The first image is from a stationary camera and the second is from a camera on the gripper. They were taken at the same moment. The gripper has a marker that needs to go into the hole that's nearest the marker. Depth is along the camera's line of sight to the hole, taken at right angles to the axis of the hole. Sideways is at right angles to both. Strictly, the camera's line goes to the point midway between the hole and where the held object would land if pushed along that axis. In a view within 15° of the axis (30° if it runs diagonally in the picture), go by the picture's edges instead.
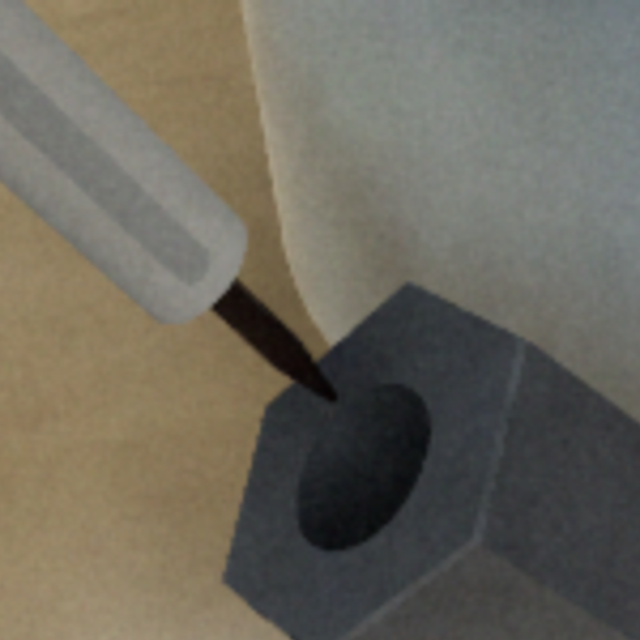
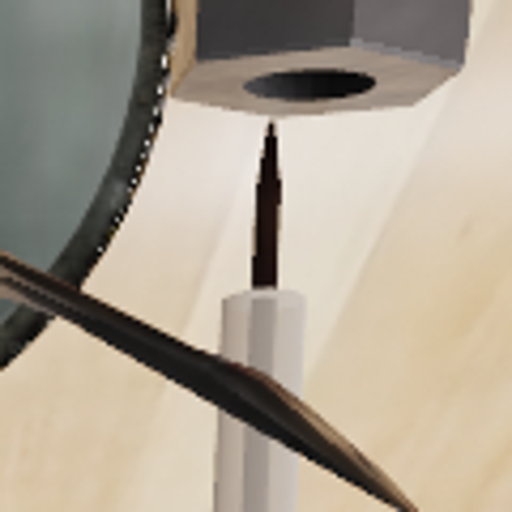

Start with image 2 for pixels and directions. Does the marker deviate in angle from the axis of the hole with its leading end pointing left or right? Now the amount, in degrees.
Left, 3°
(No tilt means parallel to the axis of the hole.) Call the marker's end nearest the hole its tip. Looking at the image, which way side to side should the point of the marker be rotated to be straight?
Right
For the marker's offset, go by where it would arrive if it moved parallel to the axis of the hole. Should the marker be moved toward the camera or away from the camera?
away from the camera
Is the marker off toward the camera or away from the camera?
toward the camera
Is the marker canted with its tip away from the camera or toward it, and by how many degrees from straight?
Tip away from the camera, 8°
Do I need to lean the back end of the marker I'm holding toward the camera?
No.
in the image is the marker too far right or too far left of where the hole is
too far left
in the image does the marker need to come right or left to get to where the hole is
right
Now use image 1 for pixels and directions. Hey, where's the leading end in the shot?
(333, 398)
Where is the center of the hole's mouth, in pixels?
(361, 467)
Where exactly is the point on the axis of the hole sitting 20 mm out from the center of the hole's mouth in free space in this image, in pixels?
(153, 336)
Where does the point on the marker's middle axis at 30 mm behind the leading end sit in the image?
(54, 134)
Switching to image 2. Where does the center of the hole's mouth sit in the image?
(309, 85)
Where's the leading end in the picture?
(271, 121)
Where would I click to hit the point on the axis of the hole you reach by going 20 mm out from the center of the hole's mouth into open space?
(288, 314)
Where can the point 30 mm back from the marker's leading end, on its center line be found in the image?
(256, 451)
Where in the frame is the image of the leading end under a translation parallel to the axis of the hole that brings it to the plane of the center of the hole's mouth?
(274, 81)
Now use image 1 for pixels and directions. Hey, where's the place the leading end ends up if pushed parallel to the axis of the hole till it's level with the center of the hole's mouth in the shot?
(365, 419)
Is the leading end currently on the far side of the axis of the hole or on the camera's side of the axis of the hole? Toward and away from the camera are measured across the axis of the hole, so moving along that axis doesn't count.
Far side
